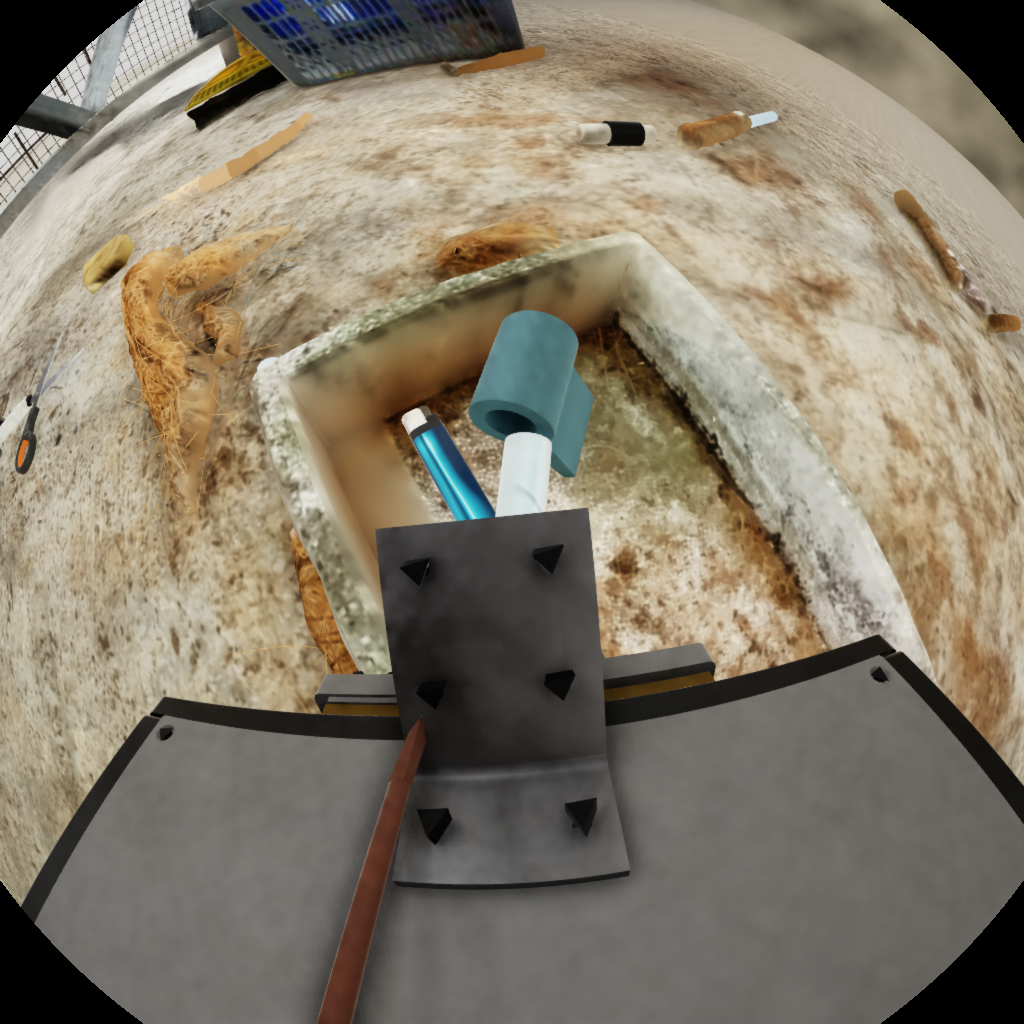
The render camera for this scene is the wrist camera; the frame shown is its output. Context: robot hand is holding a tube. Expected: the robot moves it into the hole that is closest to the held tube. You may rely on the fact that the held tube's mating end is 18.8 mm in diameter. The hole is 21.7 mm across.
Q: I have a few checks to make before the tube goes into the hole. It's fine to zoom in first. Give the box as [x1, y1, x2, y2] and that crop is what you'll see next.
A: [440, 360, 620, 540]
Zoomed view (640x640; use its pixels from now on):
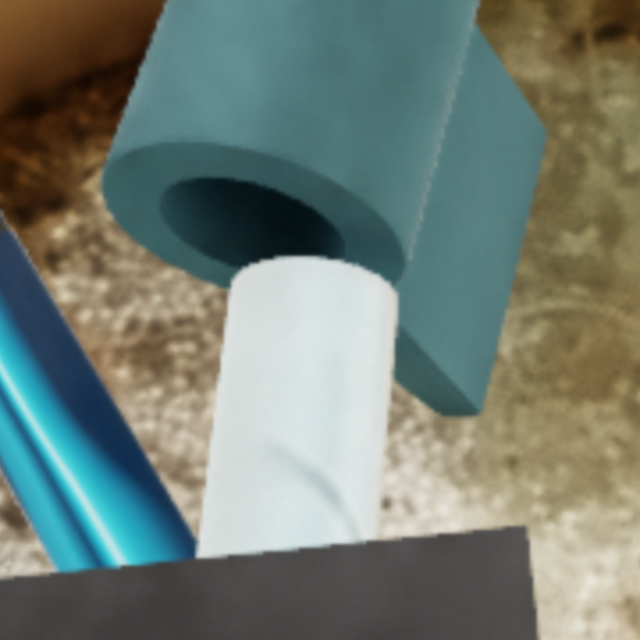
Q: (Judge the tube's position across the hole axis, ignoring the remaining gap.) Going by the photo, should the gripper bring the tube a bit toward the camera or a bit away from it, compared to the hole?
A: A bit toward the camera, 2.4 mm.
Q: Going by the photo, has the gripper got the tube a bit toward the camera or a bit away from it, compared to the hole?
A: A bit away from the camera, 2.4 mm.
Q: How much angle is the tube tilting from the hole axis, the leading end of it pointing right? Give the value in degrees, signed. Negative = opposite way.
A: -10
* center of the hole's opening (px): [251, 229]
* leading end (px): [314, 292]
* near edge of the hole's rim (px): [262, 185]
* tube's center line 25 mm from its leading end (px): [292, 503]
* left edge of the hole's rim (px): [158, 202]
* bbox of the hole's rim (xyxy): [158, 177, 345, 278]
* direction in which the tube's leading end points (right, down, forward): [0.11, -0.96, 0.26]
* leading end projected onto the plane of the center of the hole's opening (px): [323, 261]
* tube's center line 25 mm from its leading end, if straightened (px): [254, 495]
